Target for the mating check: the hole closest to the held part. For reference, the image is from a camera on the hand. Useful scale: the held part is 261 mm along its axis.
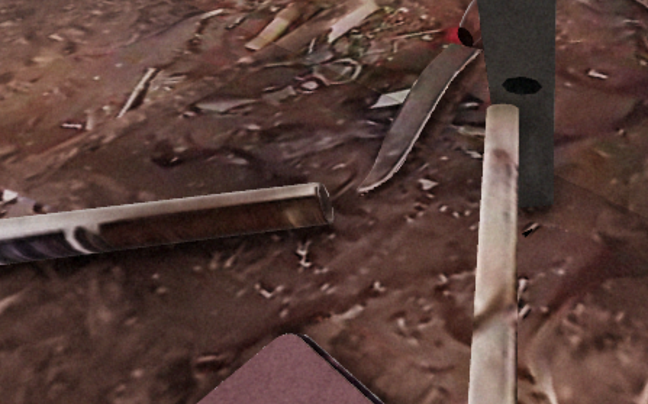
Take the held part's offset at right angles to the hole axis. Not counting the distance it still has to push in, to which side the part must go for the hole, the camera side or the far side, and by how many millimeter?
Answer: To the camera side, 8.5 mm.
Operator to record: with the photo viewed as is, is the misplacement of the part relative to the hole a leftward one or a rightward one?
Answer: Leftward
